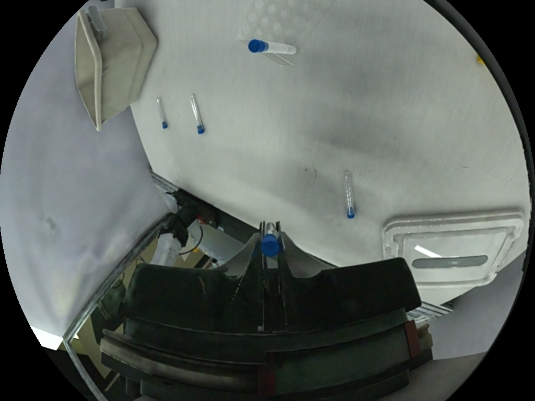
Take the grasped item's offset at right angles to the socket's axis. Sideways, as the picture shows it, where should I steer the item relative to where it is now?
Further right
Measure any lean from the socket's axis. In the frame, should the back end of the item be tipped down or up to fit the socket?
up
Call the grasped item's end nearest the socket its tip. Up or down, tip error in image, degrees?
Up 14°
